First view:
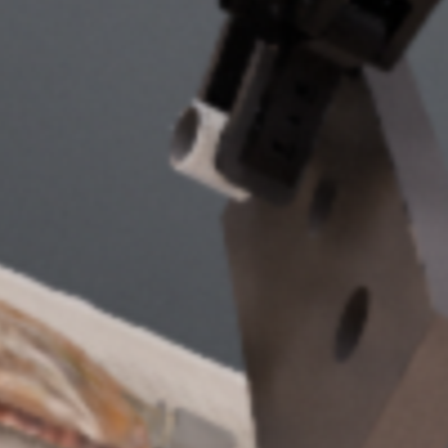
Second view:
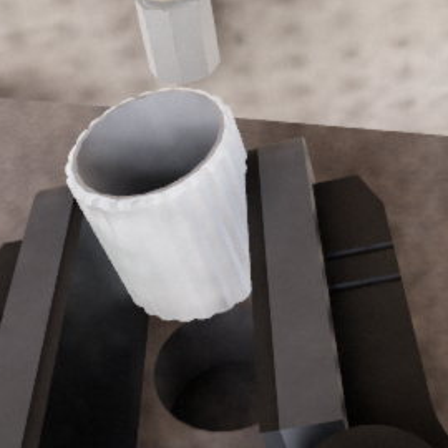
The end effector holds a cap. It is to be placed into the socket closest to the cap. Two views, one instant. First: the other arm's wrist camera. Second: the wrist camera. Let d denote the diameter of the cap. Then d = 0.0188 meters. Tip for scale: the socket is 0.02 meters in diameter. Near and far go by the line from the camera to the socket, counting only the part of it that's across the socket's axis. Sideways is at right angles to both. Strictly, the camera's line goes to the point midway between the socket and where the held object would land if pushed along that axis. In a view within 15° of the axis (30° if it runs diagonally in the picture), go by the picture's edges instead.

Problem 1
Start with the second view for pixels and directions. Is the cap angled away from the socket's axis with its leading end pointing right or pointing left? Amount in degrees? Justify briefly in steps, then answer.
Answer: Leading end at [203, 263]
20 mm back along its center line: [148, 144]
If it were straight, that would be at [176, 135]
The difference has a component of 28.9 px left
At about 9.46 px/mm, that's 28.9 / 9.46 = 3.1 mm
Its back end leans asin(3.1 / 20) = 9° that way, so its leading end points right
=> Right, 9°

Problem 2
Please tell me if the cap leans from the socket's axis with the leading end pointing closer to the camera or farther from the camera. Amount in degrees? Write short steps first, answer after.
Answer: Leading end at [203, 263]
20 mm back along its center line: [148, 144]
If it were straight, that would be at [176, 135]
The difference has a component of 1.8 px closer to the camera
At about 5.69 px/mm, that's 1.8 / 5.69 = 0.3 mm
Its back end leans asin(0.3 / 20) = 1° that way, so its leading end points farther from the camera
=> Farther, 1°

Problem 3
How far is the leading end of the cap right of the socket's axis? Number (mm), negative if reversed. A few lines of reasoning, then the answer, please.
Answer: Leading end at [203, 263], socket at [226, 365]
Gap along the axis ≈ 19.8 mm
Pushed straight in, it lands at [224, 363]
Its miss has a component of 1.6 px left
Scale that way ≈ 7.38 px/mm
Offset = 1.6 / 7.38 = 0.2 mm
=> -0.2

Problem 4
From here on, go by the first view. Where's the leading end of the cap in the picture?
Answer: [253, 169]

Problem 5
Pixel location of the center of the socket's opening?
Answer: [322, 201]

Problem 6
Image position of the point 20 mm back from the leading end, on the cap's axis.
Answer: [186, 135]

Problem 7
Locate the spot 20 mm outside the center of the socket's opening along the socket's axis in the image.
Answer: [253, 167]

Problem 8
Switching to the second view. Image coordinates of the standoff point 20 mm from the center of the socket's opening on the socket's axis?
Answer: [205, 264]

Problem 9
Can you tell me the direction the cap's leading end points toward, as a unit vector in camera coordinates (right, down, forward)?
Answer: [0.26, 0.73, 0.64]

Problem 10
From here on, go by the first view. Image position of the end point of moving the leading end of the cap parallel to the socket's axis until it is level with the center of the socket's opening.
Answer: [322, 202]
